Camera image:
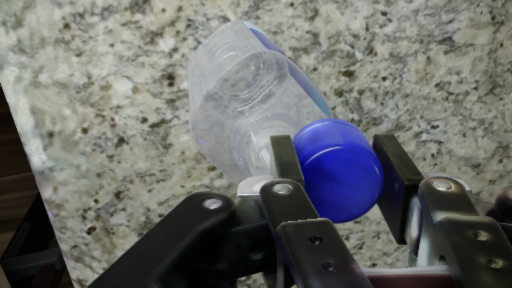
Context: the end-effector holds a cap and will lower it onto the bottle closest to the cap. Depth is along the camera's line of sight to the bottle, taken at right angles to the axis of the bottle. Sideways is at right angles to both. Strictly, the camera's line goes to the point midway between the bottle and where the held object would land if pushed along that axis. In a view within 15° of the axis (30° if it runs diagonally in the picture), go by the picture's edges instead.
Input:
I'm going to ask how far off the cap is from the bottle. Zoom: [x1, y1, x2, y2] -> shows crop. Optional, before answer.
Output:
[220, 0, 440, 220]
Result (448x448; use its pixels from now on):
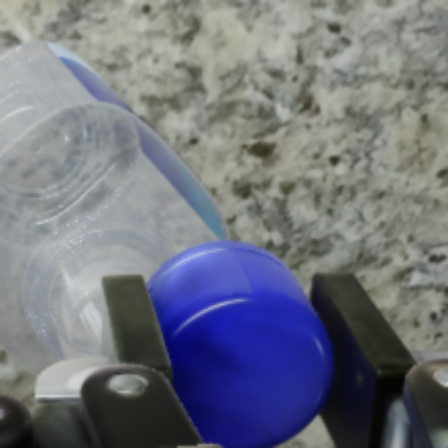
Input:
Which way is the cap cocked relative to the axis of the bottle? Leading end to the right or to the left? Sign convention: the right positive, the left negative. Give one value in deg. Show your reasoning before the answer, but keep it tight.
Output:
Leading end at (219, 321)
20 mm back along its center line: (240, 372)
If it were straight, that would be at (253, 368)
The difference has a component of 12.7 px to the left
At about 6.26 px/mm, that's 12.7 / 6.26 = 2.0 mm
Its back end leans asin(2.0 / 20) = 6° that way, so its leading end points to the right
Answer: 6
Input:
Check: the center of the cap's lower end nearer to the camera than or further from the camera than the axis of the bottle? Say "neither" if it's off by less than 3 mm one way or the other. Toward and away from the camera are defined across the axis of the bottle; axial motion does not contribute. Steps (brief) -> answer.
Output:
Leading end at (219, 321), bottle at (126, 338)
Gap along the axis ≈ 14.5 mm
Pushed straight on, it lands at (198, 292)
Its miss has a component of 4.1 px nearer to the camera
Scale that way ≈ 4.68 px/mm
Offset = 4.1 / 4.68 = 0.9 mm
Answer: neither
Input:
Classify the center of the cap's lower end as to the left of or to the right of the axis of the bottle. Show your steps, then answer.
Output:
Leading end at (219, 321), bottle at (126, 338)
Gap along the axis ≈ 14.5 mm
Pushed straight on, it lands at (198, 292)
Its miss has a component of 85.5 px to the right
Scale that way ≈ 5.2 px/mm
Offset = 85.5 / 5.2 = 16.4 mm
Answer: Right
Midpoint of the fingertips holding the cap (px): (222, 327)
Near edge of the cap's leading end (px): (180, 251)
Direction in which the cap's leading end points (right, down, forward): [-0.04, -0.39, 0.92]
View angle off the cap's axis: 26°
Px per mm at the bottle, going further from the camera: 4.7
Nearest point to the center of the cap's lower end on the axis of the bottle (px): (141, 370)
